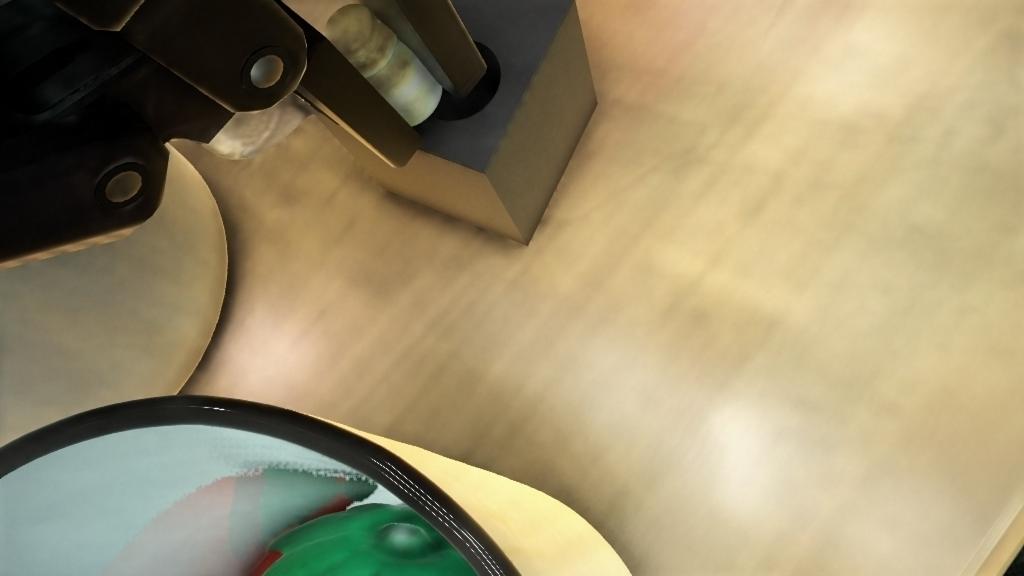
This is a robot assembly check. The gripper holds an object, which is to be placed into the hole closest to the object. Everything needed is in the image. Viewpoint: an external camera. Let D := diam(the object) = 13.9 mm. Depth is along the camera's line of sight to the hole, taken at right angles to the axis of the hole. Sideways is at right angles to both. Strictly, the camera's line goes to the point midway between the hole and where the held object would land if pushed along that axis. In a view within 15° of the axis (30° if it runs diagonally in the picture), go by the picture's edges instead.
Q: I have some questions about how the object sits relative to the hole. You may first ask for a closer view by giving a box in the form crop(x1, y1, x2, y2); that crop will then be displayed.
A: crop(240, 0, 520, 280)
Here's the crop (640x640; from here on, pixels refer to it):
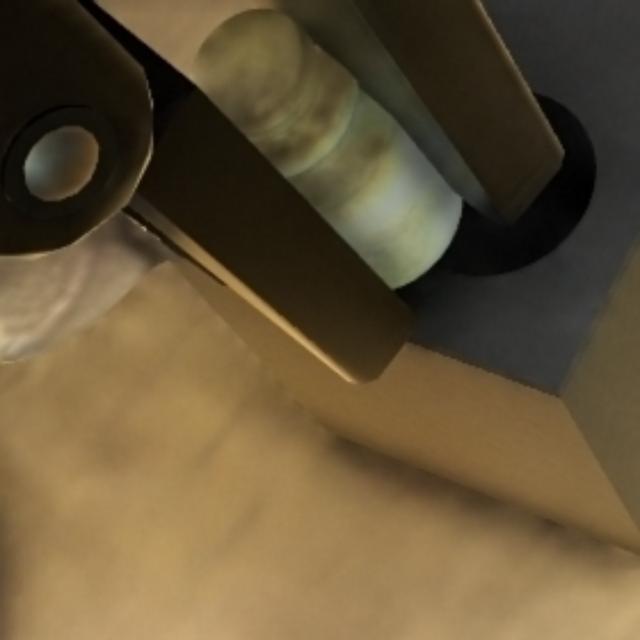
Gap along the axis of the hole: 1.6 mm
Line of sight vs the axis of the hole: 36°
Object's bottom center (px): (385, 216)
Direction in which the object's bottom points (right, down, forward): [0.32, 0.25, 0.92]
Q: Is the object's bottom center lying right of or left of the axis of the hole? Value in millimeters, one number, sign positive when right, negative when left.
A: -8.4
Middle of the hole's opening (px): (493, 181)
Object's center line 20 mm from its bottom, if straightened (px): (280, 56)
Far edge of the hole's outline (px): (448, 107)
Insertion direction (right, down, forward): [0.22, 0.28, 0.93]
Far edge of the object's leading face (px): (349, 153)
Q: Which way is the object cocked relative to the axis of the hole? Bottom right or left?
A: Right
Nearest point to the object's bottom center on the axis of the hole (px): (487, 170)
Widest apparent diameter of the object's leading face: 180 px
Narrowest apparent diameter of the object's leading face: 144 px
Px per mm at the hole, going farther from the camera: 11.0
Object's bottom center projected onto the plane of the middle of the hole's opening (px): (393, 227)
